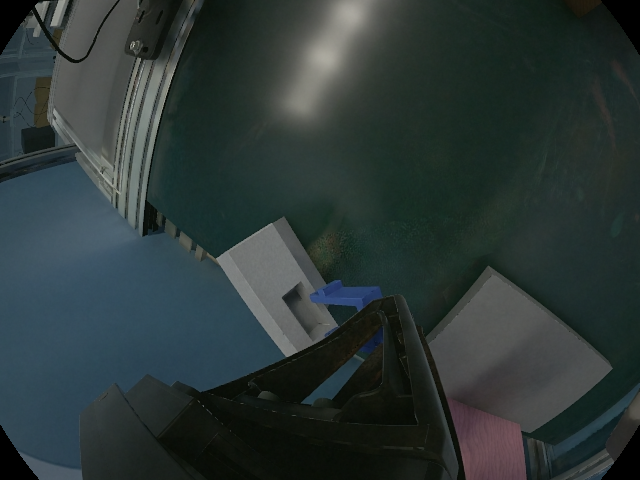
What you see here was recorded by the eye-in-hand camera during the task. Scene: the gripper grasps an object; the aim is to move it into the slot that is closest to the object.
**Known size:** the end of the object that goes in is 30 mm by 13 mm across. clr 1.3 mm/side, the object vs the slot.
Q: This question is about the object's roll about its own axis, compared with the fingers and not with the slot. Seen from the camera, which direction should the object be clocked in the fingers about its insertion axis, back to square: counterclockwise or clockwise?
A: counterclockwise
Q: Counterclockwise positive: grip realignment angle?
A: +12.7°
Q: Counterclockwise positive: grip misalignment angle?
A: -12.7°
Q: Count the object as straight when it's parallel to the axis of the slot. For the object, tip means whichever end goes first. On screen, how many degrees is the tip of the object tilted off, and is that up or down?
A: 4.1°, up
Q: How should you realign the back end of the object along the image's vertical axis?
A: Tilt it up
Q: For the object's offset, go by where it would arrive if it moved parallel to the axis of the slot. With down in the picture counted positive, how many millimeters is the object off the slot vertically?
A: 1.1 mm
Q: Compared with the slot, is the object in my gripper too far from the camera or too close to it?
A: It's too far from the camera.
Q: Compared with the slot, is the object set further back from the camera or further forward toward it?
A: Further back
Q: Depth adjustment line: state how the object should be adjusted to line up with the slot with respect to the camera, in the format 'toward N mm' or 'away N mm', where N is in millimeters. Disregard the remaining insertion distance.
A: toward 10.9 mm
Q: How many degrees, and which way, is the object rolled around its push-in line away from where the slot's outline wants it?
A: 12.8° clockwise.
